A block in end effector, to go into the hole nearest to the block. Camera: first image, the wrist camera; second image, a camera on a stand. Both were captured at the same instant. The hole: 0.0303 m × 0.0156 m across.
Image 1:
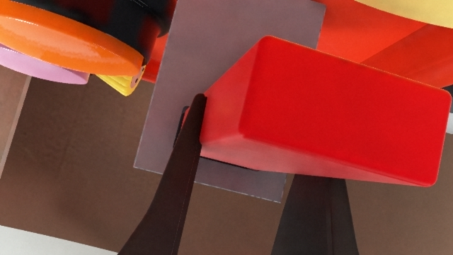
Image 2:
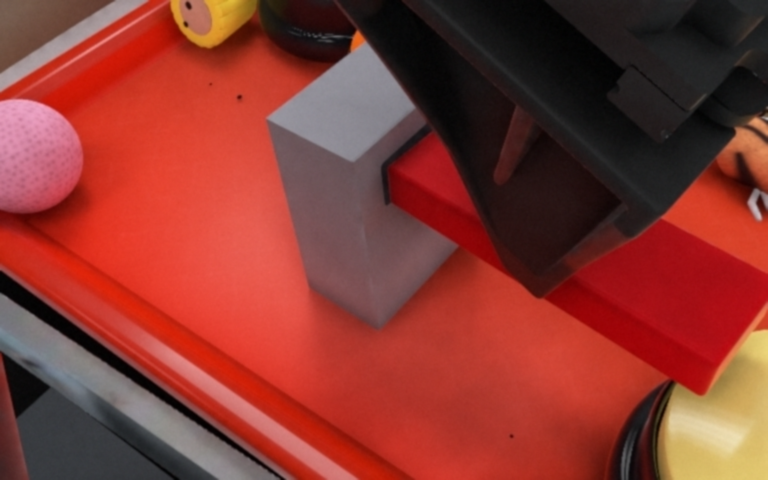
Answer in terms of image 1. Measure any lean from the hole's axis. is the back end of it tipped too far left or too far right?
right

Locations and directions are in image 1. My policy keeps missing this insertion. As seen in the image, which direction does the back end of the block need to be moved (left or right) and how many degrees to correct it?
Left, 4 degrees

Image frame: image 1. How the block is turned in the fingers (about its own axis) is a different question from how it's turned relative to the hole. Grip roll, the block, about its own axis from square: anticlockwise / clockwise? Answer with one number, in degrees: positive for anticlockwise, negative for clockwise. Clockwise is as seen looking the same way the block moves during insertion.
-2

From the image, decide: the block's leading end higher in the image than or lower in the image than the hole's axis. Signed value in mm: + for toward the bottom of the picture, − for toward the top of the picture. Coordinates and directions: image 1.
0.3
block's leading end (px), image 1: (222, 139)
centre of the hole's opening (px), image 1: (222, 138)
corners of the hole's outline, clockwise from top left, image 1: (183, 104), (270, 127), (260, 172), (171, 150)
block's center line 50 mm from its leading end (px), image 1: (266, 130)
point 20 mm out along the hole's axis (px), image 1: (230, 136)
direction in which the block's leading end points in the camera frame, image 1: [-0.20, 0.07, 0.98]
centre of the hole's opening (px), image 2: (418, 154)
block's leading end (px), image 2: (422, 156)
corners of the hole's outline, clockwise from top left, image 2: (380, 165), (450, 101), (451, 144), (385, 207)
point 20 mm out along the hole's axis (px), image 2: (479, 183)
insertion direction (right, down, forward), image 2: [-0.77, -0.43, 0.47]
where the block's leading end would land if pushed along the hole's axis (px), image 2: (417, 153)
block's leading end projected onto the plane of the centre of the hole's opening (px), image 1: (222, 139)
